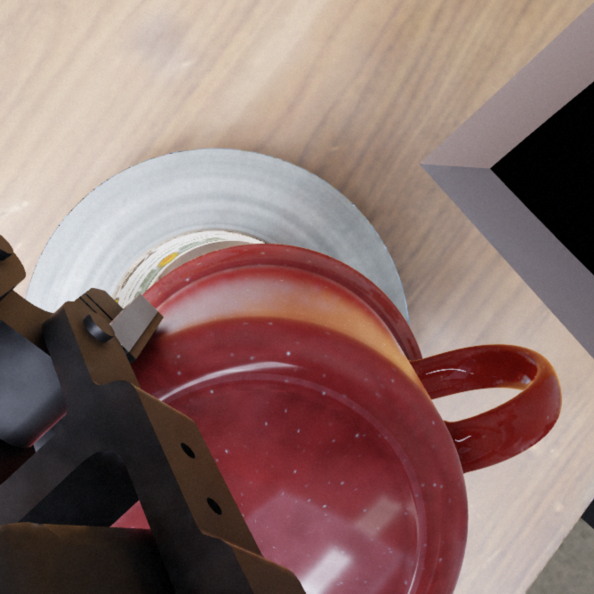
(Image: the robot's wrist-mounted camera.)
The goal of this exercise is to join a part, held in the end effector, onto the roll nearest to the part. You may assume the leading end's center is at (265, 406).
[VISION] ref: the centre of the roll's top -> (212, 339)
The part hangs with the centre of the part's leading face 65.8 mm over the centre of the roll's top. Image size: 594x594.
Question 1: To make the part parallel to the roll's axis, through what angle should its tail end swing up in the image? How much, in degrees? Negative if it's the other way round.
10
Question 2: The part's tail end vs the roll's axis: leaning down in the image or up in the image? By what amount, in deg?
10 degrees down
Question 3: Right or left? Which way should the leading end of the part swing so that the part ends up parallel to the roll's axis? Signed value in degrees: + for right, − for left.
4
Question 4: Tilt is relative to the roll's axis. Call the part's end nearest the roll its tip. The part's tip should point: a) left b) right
b
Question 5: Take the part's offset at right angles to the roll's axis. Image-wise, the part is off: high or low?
Low
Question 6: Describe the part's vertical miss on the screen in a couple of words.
Too far down
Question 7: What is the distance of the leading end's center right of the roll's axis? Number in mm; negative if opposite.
25.0
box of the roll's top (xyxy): [19, 148, 402, 532]
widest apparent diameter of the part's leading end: 331 px
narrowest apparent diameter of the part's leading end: 317 px
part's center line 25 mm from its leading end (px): (263, 437)
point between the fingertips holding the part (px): (262, 477)
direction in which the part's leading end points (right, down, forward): [-0.07, -0.12, 0.99]
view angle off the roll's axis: 9 degrees
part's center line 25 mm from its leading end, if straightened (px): (256, 419)
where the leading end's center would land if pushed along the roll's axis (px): (281, 382)
